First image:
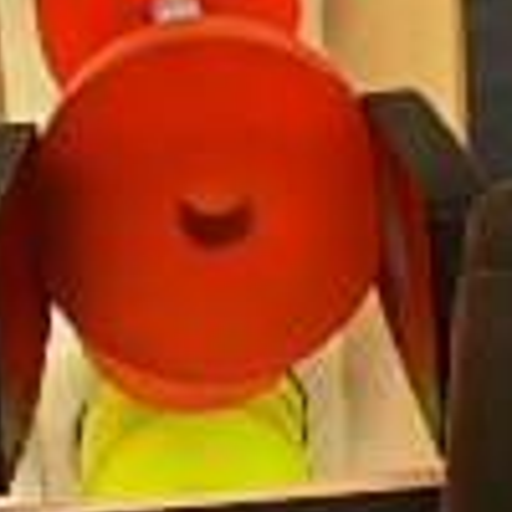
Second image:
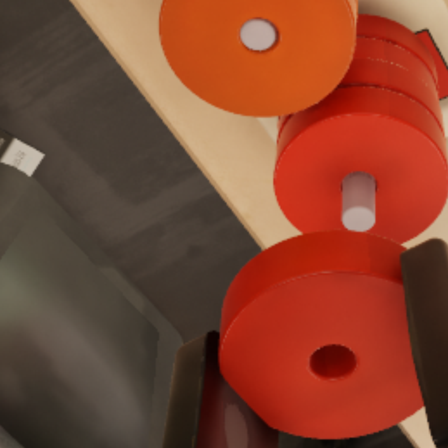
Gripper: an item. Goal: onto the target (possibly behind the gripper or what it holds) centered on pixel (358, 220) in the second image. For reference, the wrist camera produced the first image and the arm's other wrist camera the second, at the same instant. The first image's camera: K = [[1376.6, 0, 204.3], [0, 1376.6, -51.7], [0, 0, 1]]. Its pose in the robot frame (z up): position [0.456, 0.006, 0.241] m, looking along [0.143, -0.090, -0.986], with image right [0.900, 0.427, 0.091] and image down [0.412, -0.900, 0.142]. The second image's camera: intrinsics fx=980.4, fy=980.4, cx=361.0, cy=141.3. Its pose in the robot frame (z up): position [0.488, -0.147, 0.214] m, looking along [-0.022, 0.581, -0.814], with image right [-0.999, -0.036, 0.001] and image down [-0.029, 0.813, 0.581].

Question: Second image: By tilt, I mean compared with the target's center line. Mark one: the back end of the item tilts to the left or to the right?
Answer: right

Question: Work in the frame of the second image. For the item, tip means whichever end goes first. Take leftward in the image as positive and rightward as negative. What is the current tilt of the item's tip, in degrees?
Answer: 4°

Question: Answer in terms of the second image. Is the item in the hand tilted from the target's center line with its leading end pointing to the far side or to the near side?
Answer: far side

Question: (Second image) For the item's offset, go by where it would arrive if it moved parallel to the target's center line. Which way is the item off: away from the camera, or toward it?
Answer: toward

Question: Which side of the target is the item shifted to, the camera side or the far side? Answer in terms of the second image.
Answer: The camera side, 8.7 mm.

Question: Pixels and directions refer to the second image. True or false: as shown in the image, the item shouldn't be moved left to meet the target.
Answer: True

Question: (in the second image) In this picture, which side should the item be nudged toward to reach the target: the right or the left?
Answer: It should be nudged toward the right.
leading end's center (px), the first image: (207, 181)
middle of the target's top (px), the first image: (181, 29)
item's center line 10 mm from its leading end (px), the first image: (209, 214)
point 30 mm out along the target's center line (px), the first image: (201, 83)
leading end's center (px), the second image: (334, 316)
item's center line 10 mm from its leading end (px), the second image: (336, 360)
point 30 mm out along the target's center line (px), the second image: (358, 330)
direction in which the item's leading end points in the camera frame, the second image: [-0.06, -0.54, 0.84]
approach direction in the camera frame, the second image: [0.00, -0.58, 0.81]
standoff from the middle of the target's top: 35.0 mm
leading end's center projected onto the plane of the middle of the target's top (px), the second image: (337, 185)
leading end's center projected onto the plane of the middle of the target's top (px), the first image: (182, 100)
